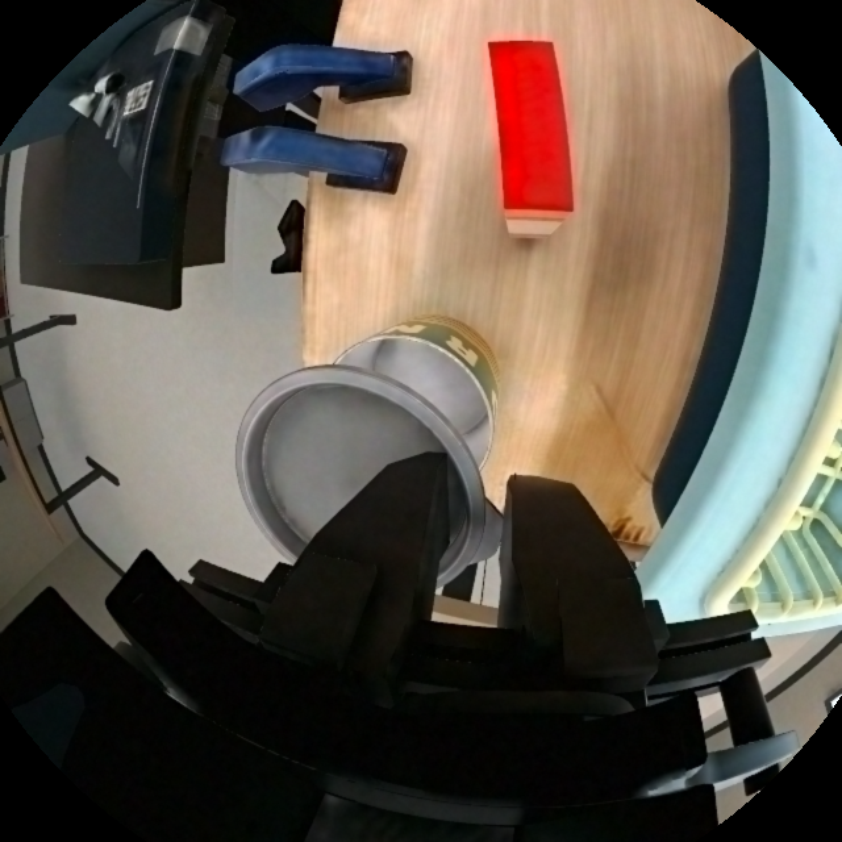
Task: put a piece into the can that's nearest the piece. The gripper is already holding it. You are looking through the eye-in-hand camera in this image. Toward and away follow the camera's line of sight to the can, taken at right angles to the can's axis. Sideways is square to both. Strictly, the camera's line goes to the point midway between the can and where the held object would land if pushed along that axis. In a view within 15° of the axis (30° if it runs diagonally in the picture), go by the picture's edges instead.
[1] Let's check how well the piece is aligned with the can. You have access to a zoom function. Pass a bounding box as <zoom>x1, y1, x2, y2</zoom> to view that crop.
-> <zoom>220, 260, 640, 680</zoom>
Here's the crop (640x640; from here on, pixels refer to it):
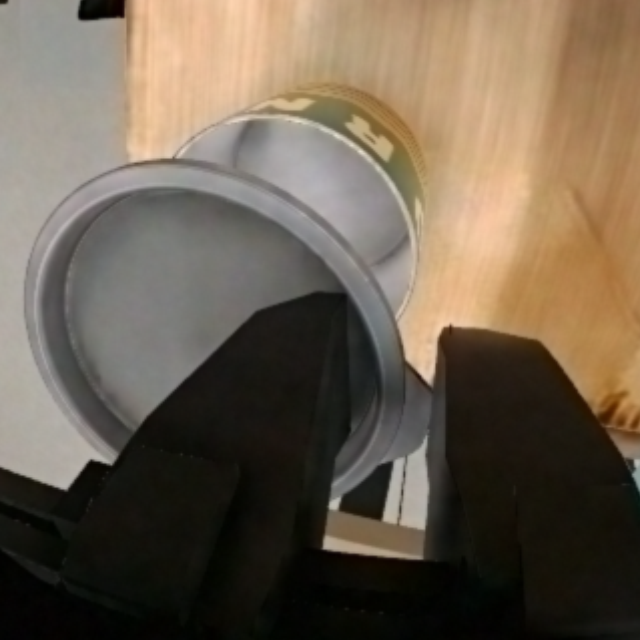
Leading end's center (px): [209, 346]
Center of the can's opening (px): [275, 253]
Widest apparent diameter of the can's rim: 267 px
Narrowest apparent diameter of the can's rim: 229 px
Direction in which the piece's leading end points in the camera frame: [0.21, -0.35, 0.91]
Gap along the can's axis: 36.8 mm
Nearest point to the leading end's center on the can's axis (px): [208, 346]
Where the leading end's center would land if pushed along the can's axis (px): [275, 253]

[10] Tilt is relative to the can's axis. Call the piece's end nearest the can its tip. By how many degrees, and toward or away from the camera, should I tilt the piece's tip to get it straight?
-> 6 degrees, toward the camera.
